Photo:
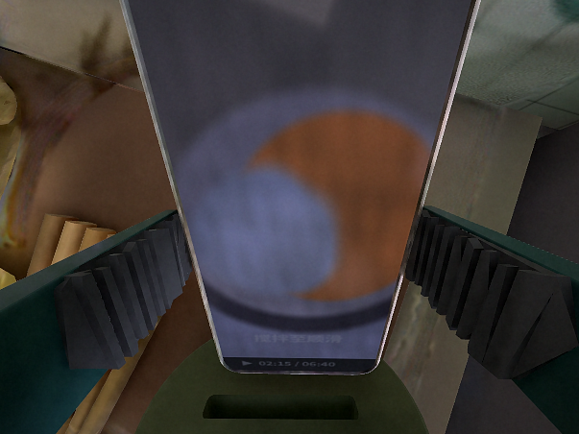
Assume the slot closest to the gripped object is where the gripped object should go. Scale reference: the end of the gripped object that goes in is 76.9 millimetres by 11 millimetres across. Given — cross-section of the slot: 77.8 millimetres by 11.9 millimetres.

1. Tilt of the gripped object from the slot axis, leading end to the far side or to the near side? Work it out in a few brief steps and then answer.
If it were straight, the gripped object would be seen about 42° from end-on
It's seen about 31° from end-on
Its tail end leans 42 - 31 = 11° to the near side, so its leading end points to the far side
Final answer: far side

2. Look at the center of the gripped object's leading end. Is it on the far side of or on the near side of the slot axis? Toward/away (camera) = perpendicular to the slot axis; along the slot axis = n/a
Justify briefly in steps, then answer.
Leading end at (297, 365), slot at (280, 406)
Gap along the axis ≈ 19.0 mm
Pushed straight in, it lands at (298, 392)
Its miss has a component of 13.2 px to the far side
Scale that way ≈ 1.92 px/mm
Offset = 13.2 / 1.92 = 6.9 mm
Final answer: far side

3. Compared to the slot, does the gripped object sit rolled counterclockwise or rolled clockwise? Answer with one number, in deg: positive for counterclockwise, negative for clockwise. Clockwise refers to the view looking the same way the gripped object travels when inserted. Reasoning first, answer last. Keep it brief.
Across its leading end, its midline runs from (234, 364) to (363, 366)
Matched to the slot, that would run from (234, 365) to (362, 365)
So it's rolled about 1° clockwise
Final answer: -1

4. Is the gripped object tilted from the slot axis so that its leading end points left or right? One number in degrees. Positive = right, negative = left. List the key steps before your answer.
Leading end at (297, 365)
50 mm back along its center line: (297, 293)
If it were straight, that would be at (296, 279)
The difference has a component of 0.2 px left
At about 2.32 px/mm, that's 0.2 / 2.32 = 0.1 mm
Its tail end leans asin(0.1 / 50) = 0° that way
Final answer: 0

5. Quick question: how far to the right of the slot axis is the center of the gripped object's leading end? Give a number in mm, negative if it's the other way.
9.9

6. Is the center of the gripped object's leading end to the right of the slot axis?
yes
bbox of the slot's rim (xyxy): [200, 394, 360, 419]
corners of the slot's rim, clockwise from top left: (209, 394), (353, 395), (360, 419), (200, 418)
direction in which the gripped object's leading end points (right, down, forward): [0.03, 0.88, 0.48]
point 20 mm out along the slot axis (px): (278, 376)
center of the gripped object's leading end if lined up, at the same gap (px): (278, 378)
